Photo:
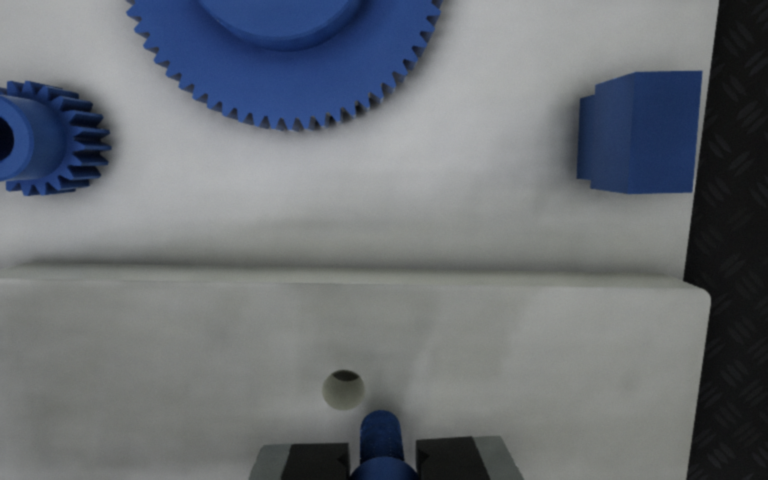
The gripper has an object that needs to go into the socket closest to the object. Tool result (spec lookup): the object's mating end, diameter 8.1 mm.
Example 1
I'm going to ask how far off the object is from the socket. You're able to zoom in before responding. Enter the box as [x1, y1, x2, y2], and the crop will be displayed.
[290, 290, 480, 480]
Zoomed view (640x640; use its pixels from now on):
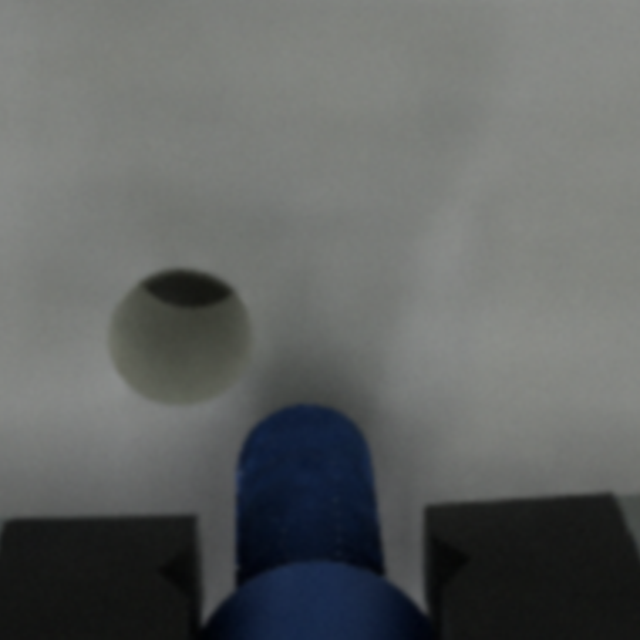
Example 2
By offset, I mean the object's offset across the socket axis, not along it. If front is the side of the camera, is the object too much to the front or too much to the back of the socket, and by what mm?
Too much to the back, 6 mm.
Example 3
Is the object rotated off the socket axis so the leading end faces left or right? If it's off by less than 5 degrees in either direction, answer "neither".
neither
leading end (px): (304, 461)
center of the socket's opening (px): (181, 339)
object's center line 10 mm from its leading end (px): (309, 558)
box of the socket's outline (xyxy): [110, 272, 252, 404]
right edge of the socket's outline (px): (253, 340)
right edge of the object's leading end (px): (371, 462)
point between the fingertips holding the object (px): (314, 619)
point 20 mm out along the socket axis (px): (160, 525)
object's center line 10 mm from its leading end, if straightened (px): (307, 559)
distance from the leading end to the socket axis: 10 mm
